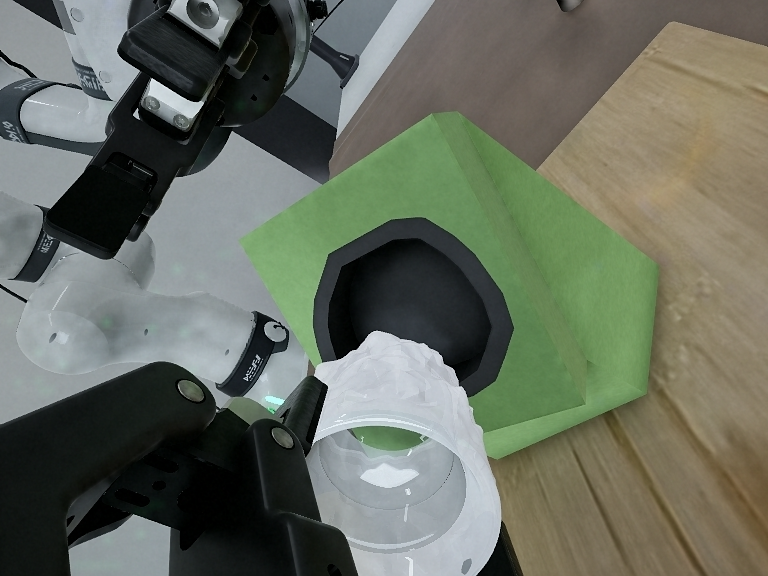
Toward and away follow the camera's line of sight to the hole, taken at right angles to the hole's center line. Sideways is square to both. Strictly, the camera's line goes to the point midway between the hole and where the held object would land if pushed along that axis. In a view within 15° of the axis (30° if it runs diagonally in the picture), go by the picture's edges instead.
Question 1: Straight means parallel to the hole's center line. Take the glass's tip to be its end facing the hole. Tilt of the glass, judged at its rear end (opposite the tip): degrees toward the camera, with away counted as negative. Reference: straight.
12°
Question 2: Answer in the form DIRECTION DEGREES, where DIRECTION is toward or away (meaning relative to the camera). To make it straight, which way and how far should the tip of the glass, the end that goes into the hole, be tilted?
toward 12
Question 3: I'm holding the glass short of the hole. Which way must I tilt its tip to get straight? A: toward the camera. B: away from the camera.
A
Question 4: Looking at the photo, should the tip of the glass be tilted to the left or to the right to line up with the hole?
To the right.
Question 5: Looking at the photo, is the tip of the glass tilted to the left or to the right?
To the left.
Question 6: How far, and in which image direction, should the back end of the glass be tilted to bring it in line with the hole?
13° to the left
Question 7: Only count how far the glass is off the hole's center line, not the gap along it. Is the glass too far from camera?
Yes
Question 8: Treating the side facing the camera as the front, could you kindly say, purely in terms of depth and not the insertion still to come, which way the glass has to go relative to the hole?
Toward the front
